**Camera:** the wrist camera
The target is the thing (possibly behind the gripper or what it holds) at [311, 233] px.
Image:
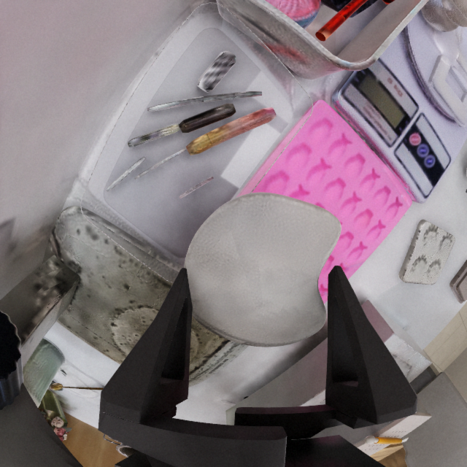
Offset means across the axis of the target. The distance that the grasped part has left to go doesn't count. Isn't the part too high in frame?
Yes

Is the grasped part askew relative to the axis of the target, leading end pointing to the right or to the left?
Right
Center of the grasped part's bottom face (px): (265, 278)
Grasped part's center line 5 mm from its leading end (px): (265, 283)
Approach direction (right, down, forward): [-0.05, -0.37, 0.93]
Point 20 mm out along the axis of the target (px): (319, 242)
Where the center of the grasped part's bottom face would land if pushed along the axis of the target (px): (249, 227)
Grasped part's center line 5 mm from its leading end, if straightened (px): (267, 283)
